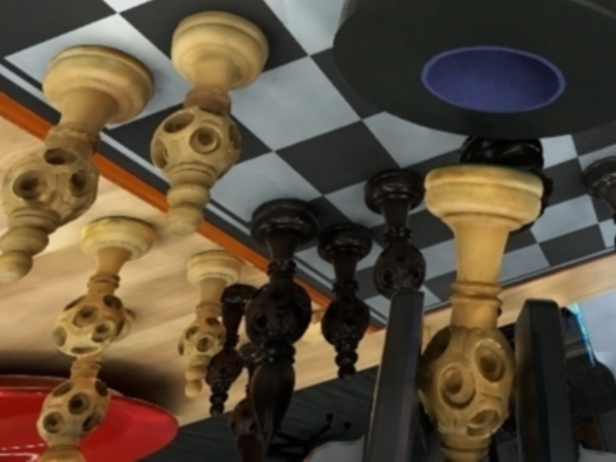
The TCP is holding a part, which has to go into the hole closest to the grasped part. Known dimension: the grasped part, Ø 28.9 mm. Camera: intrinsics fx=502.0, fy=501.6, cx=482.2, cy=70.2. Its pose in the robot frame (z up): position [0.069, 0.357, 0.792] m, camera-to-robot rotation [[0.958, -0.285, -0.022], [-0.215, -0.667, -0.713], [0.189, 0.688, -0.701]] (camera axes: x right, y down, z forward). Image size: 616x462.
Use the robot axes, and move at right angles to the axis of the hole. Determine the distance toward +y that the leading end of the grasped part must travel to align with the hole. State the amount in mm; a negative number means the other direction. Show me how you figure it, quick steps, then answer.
Move to the right ≈ 0.2 mm, along [0.93, -0.25, 0.26]
Move further from the camera ≈ -18.3 mm, along [-0.17, -0.94, -0.29]
y: 0.2 × -0.25 + -18.3 × -0.94 = 17.2 mm
=> 17.2

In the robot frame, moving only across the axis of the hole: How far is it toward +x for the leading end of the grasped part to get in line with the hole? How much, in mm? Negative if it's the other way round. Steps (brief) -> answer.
Move to the right ≈ 0.2 mm, along [0.93, -0.25, 0.26]
Move further from the camera ≈ -18.3 mm, along [-0.17, -0.94, -0.29]
x: 0.2 × 0.93 + -18.3 × -0.17 = 3.3 mm
=> 3.3

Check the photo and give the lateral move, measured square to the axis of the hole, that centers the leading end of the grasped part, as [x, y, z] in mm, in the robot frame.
[3.3, 17.2, 5.4]

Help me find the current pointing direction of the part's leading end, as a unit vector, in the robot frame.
[0.31, 0.28, -0.91]

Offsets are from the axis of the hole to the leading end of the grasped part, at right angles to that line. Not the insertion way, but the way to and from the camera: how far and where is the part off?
18.3 mm too far from the camera

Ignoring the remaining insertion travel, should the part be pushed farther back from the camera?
No.

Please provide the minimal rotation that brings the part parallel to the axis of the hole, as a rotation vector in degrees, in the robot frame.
[-3, 0, -1]

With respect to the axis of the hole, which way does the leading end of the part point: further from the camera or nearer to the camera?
nearer

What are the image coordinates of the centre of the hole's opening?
(492, 83)

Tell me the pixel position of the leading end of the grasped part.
(484, 177)

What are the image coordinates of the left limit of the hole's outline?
(426, 78)

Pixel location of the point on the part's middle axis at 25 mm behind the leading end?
(477, 286)

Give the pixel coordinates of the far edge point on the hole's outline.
(490, 110)

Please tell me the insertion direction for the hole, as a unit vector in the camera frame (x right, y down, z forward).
[0.08, -0.88, 0.48]

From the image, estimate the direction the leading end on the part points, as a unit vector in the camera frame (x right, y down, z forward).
[0.07, -0.90, 0.43]

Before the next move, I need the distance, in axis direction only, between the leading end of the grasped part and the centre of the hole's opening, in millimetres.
17.0

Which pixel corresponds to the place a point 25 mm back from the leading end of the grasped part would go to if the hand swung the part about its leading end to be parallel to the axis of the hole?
(476, 286)

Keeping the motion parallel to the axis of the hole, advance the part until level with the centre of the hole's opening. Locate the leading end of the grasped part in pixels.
(489, 114)
